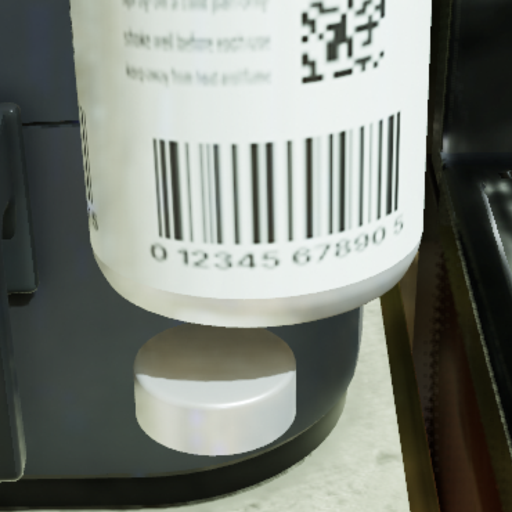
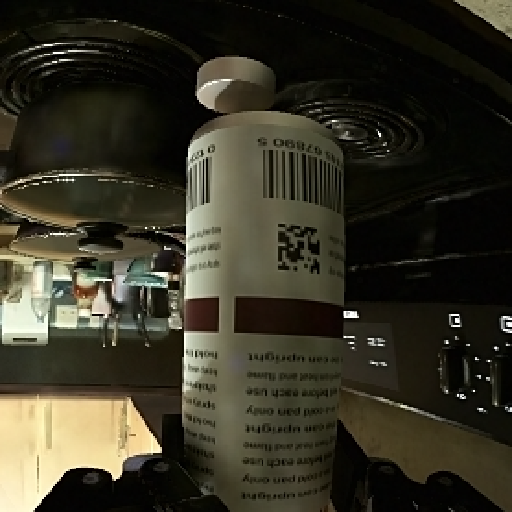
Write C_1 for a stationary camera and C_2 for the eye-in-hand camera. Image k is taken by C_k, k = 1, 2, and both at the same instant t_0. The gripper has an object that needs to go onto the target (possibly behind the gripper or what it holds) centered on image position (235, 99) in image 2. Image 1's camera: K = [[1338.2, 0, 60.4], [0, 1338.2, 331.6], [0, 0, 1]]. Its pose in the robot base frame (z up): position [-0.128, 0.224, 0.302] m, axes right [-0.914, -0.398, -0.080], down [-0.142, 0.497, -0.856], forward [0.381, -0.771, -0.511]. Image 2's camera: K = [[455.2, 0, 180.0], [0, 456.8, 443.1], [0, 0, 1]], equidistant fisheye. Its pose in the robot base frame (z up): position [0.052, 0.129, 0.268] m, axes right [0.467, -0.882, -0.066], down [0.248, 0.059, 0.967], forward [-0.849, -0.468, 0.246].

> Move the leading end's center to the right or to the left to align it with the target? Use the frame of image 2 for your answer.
left
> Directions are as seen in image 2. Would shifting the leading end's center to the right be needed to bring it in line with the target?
no
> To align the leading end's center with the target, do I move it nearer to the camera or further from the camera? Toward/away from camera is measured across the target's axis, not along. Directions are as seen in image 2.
nearer
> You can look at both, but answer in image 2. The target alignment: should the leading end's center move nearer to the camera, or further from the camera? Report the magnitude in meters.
nearer, 0.0104 m
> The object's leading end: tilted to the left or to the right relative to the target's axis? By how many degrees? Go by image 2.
left, 3°
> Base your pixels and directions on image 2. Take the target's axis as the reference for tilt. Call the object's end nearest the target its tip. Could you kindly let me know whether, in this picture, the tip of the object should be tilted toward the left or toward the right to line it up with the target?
The tip should be tilted toward the right.
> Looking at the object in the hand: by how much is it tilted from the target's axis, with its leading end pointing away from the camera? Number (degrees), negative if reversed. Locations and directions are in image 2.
0
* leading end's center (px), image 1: (254, 257)
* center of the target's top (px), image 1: (214, 359)
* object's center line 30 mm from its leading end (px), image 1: (249, 80)
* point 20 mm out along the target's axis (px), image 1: (211, 248)
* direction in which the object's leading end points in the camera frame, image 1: [0.09, 0.88, 0.47]
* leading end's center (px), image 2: (265, 141)
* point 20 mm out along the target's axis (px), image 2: (232, 150)
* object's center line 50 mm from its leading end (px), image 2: (265, 278)
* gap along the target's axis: 0.0112 m
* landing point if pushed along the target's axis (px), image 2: (266, 114)
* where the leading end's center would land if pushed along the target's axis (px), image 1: (254, 316)
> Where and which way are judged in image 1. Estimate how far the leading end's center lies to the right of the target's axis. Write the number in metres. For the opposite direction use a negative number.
0.0067
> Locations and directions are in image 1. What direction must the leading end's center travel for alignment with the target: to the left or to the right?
left
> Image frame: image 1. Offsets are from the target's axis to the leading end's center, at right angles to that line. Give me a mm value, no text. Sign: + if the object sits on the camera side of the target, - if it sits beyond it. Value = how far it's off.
-13.2
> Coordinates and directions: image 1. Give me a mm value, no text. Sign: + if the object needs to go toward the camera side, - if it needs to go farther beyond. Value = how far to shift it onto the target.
13.2
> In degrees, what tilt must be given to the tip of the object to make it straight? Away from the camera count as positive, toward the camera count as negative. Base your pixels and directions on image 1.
+3°
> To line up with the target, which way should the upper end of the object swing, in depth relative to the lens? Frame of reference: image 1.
Toward the lens
